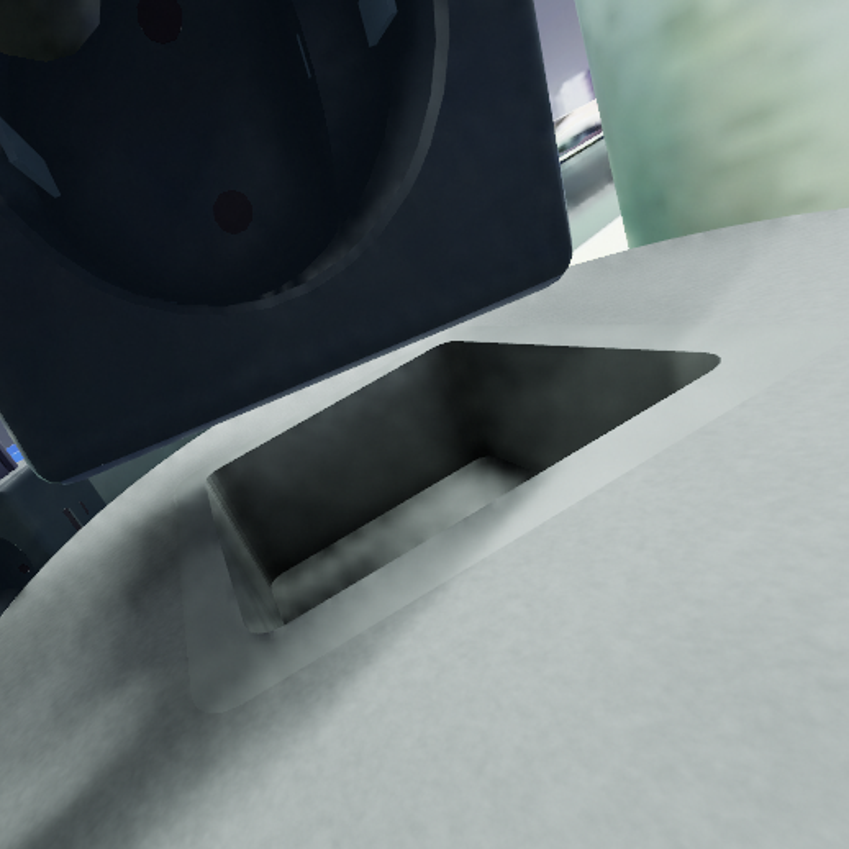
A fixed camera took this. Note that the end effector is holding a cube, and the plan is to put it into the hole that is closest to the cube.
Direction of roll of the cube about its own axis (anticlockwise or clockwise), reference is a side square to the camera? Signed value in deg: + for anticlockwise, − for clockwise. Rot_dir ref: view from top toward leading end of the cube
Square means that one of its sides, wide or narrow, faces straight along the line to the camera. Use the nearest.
6

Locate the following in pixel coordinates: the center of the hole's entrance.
(383, 435)

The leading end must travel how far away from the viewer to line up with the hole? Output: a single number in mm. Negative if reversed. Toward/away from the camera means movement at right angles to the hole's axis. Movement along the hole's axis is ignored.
1.0

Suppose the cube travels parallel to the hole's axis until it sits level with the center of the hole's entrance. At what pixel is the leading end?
(329, 463)

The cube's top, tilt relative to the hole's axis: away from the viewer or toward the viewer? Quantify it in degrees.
1° away

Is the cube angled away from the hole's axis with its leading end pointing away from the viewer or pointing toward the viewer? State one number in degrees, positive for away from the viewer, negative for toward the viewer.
-1

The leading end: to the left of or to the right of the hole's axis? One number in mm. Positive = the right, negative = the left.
-9.6

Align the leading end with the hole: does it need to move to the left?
No

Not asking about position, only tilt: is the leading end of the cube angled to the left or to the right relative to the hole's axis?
Left

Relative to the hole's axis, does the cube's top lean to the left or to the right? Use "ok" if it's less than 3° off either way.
Right

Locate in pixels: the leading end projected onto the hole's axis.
(338, 334)

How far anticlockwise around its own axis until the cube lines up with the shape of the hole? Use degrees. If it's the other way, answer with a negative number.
4

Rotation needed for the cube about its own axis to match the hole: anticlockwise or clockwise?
Anticlockwise
